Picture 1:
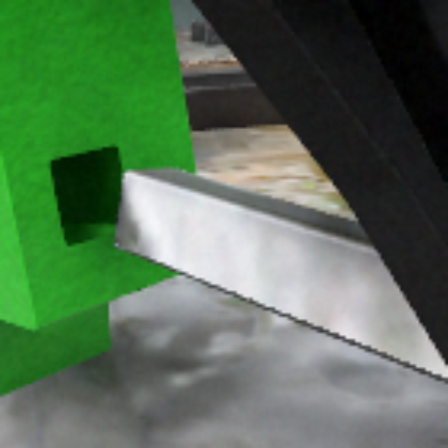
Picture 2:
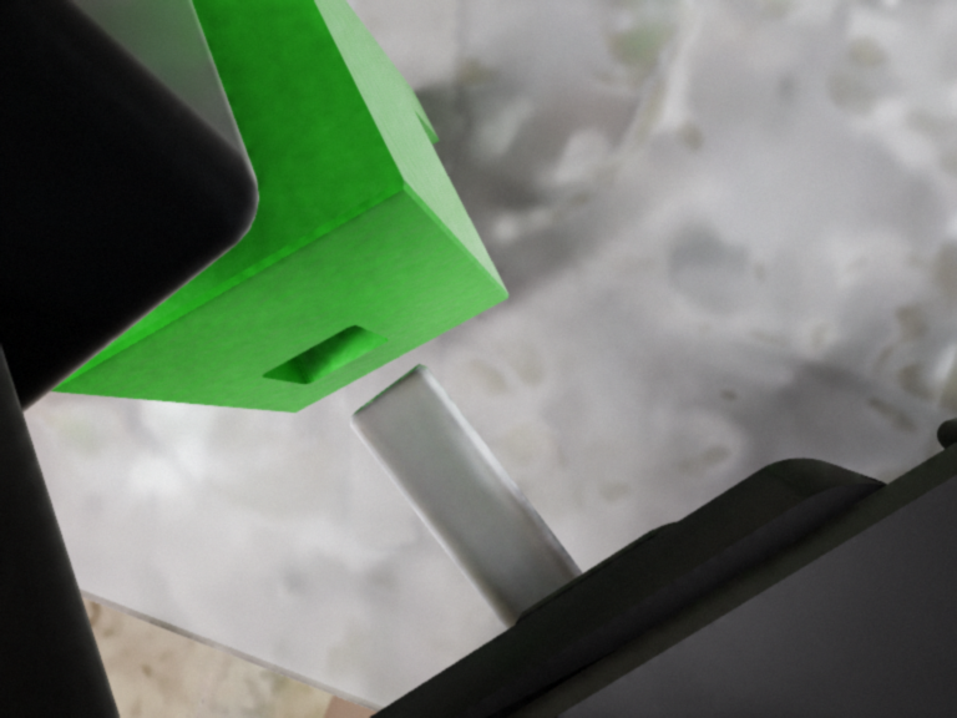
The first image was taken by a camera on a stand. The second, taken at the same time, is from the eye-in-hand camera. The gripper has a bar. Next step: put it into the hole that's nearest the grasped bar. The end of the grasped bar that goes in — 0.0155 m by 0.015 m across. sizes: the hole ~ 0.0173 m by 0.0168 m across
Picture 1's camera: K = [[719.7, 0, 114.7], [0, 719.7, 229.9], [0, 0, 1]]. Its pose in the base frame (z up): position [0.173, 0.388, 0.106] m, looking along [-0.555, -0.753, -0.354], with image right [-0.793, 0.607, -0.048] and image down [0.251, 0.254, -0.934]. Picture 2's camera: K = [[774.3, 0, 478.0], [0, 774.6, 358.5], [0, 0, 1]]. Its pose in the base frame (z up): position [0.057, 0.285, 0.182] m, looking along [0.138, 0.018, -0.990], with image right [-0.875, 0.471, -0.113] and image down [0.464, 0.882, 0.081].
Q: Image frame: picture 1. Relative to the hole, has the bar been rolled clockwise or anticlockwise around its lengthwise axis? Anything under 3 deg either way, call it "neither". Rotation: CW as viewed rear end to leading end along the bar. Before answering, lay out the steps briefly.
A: Across its leading end, its midline runs from (135, 242) to (147, 167)
Matched to the hole, that would run from (140, 241) to (142, 168)
So it's rolled about 11° clockwise
=> clockwise
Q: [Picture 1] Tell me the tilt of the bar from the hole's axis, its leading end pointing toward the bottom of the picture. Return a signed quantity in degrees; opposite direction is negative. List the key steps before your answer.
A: Leading end at (141, 205)
30 mm back along its center line: (273, 252)
If it were straight, that would be at (255, 210)
The difference has a component of 42.8 px toward the bottom of the picture
At about 6.05 px/mm, that's 42.8 / 6.05 = 7.1 mm
Its rear end leans asin(7.1 / 30) = 14° that way, so its leading end points toward the top of the picture
=> -14
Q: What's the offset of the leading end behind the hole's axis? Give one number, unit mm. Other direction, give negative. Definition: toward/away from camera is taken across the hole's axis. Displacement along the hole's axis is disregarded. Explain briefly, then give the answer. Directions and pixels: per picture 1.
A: Picture 1: leading end at (141, 205), hole at (92, 195)
Picture 2: leading end at (386, 388), hole at (328, 357)
Let g be the gap along the axis, d the offset away from picture 1's camera, and s the offset downward in picture 1
s ≈ 1.8 mm
In picture 1 it looks 9.7 mm out along the axis: 0.56 g + 0.83 d - 0.01 s = 9.7
In picture 2 it looks 8.4 mm out along the axis: 0.96 g - 0.02 d + 0.27 s = 8.4
Solving: g = 8.4 mm, d = 6.1 mm
=> 6.1
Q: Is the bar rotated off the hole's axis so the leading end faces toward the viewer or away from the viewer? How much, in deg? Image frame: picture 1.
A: toward, 12 deg
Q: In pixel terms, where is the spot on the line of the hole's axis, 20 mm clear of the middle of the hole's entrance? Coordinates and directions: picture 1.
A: (155, 196)
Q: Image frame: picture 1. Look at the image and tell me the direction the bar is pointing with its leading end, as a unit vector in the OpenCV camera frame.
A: [-0.72, -0.29, 0.64]
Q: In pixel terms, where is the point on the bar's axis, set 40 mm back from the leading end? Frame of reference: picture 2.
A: (533, 581)
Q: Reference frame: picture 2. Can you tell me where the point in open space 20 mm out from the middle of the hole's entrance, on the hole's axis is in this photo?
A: (380, 470)
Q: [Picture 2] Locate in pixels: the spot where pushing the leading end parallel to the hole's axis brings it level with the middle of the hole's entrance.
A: (365, 343)
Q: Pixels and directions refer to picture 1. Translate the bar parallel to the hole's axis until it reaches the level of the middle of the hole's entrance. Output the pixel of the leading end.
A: (116, 204)
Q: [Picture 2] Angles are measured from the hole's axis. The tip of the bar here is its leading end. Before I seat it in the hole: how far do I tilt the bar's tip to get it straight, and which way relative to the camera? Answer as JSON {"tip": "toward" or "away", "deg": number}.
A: {"tip": "away", "deg": 14}
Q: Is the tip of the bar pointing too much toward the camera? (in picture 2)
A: Yes
